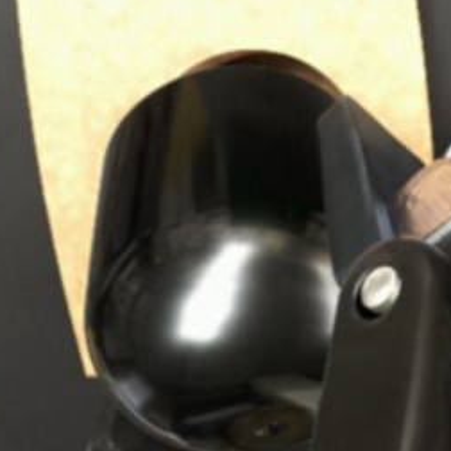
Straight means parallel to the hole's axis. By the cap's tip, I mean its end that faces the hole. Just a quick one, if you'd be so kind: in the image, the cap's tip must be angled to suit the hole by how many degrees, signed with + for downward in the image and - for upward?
+27°

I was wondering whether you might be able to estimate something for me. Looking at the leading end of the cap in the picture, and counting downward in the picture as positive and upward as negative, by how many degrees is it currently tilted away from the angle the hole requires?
-27°

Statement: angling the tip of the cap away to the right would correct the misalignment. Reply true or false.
true

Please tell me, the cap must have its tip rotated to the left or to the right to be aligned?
To the right.

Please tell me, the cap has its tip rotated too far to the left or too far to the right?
Too far to the left.
